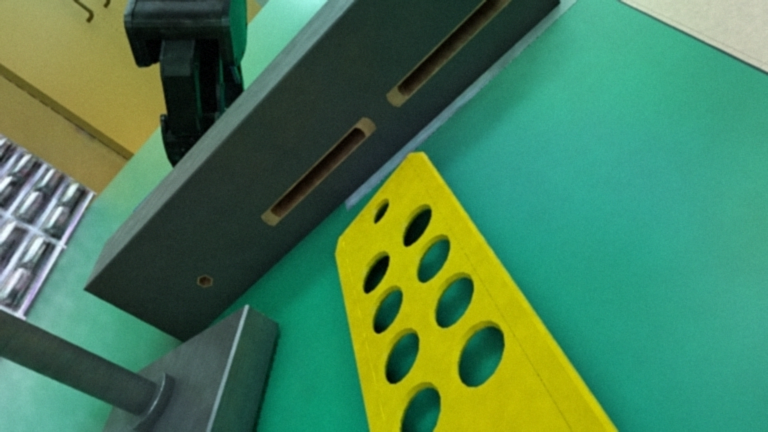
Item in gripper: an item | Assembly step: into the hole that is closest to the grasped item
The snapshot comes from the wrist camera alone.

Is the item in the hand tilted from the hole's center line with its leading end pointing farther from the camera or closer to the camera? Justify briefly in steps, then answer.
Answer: If it were straight, the item would be seen about 32° from end-on
It's seen about 26° from end-on
Its tail end leans 32 - 26 = 6° closer to the camera, so its leading end points farther from the camera
So: farther
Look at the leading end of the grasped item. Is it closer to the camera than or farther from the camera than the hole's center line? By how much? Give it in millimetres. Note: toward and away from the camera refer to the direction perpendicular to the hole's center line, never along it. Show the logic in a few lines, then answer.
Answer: Leading end at (375, 197), hole at (316, 174)
Gap along the axis ≈ 30.3 mm
Pushed straight in, it lands at (367, 161)
Its miss has a component of 5.8 px closer to the camera
Scale that way ≈ 2.02 px/mm
Offset = 5.8 / 2.02 = 2.9 mm
So: 2.9 mm closer
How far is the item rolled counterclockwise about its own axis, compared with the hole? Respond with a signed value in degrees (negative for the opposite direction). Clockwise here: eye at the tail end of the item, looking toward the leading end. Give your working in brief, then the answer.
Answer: Across its leading end, its midline runs from (339, 241) to (413, 152)
Matched to the hole, that would run from (335, 238) to (417, 155)
So it's rolled about 6° counterclockwise
So: 6
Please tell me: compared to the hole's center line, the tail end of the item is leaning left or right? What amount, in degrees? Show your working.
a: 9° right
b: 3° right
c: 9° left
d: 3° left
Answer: Leading end at (375, 197)
50 mm back along its center line: (401, 263)
If it were straight, that would be at (393, 279)
The difference has a component of 9.3 px right
At about 3.15 px/mm, that's 9.3 / 3.15 = 3.0 mm
Its tail end leans asin(3.0 / 50) = 3° that way, so its leading end points left
So: b
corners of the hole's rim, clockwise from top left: (268, 210), (356, 125), (367, 135), (279, 218)
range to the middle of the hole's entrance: 25.1 cm
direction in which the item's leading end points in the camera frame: [-0.17, -0.44, 0.88]
